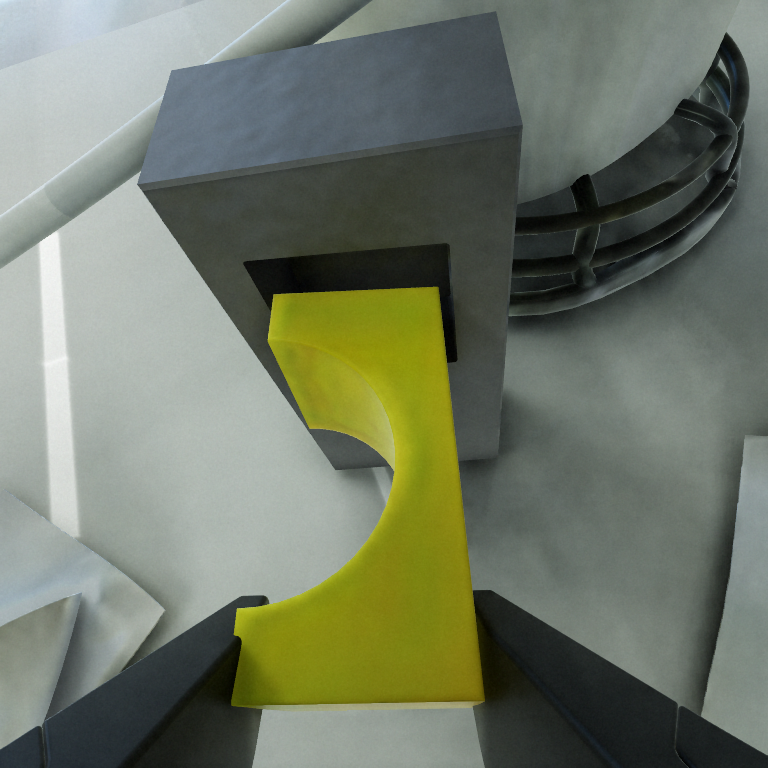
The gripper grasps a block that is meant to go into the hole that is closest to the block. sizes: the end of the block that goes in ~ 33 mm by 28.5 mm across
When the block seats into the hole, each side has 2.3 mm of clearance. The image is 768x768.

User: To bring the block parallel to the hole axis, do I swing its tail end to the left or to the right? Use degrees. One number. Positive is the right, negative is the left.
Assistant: 0
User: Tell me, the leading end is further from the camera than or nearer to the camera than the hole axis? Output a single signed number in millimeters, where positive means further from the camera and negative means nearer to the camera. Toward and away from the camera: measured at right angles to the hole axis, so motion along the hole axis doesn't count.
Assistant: 6
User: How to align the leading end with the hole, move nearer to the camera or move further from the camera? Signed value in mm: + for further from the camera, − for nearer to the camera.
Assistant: -6
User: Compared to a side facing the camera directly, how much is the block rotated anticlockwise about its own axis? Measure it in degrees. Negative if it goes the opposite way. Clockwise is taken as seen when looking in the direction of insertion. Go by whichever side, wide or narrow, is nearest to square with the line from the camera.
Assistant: 7
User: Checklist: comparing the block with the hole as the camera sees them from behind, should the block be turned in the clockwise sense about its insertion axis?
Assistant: No
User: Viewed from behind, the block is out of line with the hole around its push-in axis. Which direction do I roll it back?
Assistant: Counterclockwise
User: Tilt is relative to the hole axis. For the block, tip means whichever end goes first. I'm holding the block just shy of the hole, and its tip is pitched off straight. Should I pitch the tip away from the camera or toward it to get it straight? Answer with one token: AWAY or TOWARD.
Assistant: TOWARD
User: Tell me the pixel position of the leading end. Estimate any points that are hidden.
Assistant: x=366, y=342
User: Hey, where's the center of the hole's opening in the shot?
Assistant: x=365, y=318
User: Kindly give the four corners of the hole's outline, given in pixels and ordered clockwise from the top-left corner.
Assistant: x=242, y=262, x=448, y=235, x=458, y=361, x=307, y=376
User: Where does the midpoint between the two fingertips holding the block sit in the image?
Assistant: x=360, y=628
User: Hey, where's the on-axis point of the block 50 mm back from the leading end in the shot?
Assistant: x=367, y=617
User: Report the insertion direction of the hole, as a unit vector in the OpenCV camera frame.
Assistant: [-0.02, -0.87, 0.49]
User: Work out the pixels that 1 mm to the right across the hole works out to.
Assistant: 5.3
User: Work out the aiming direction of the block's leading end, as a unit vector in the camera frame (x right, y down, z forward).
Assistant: [-0.02, -0.84, 0.54]
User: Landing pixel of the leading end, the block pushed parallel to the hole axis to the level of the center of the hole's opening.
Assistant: x=366, y=336
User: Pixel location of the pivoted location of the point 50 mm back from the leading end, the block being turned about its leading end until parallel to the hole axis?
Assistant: x=368, y=620
